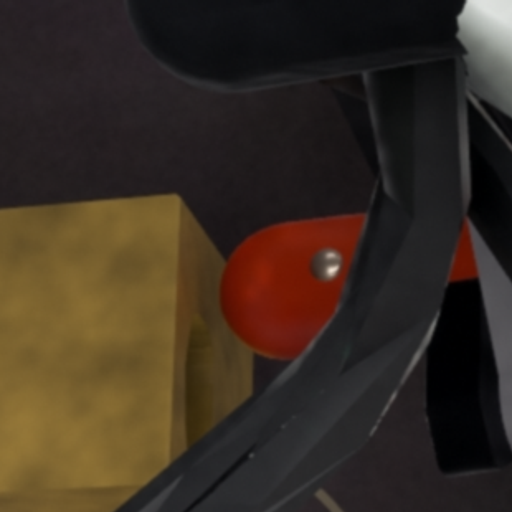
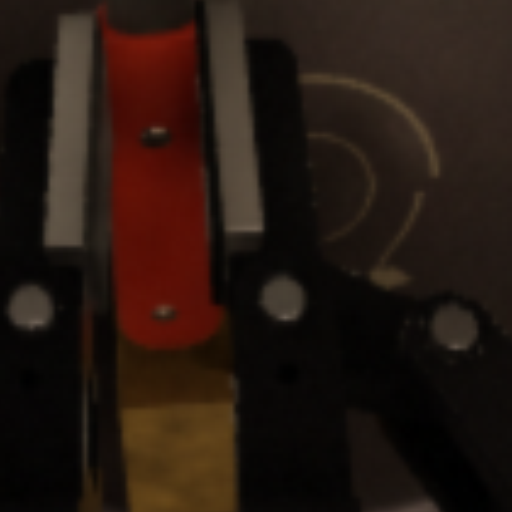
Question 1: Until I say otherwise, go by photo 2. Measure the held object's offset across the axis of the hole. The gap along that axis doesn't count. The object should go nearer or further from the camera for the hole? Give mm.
Further, 1 mm.

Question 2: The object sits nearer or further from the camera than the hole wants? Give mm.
Nearer, 1 mm.

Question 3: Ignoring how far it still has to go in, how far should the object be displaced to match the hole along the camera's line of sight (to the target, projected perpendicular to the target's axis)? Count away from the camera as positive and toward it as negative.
+1 mm

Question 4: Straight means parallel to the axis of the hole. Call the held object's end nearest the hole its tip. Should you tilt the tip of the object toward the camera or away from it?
toward

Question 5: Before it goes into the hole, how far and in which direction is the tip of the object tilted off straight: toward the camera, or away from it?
5° away from the camera

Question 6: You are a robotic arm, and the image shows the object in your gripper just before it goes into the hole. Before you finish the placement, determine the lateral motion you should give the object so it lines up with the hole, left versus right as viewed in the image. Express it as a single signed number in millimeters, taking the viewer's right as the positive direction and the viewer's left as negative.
+14 mm
